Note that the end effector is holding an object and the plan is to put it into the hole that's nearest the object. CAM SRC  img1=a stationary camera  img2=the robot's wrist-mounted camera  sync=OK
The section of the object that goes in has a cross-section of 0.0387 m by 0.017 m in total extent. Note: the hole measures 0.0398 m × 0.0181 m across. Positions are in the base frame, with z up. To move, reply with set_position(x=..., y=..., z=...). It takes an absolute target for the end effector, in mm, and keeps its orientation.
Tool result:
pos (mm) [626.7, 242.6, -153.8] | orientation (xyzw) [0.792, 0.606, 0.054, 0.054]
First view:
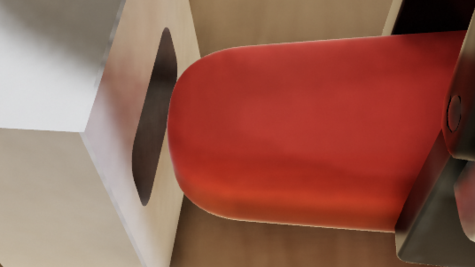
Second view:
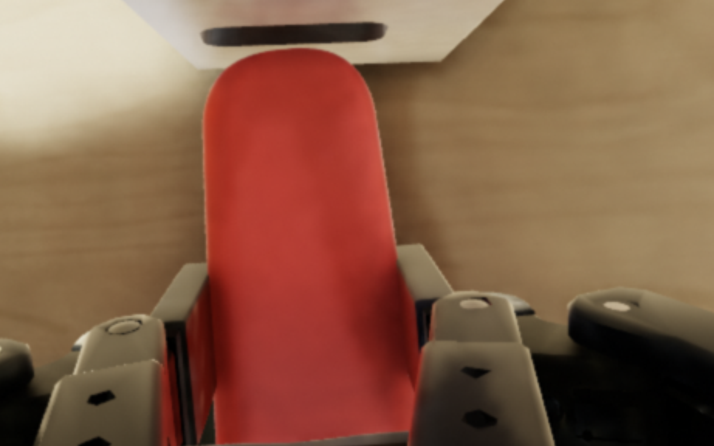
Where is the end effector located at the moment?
[626.7, 242.6, -153.8]
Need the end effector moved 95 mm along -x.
set_position(x=531.7, y=242.6, z=-153.8)
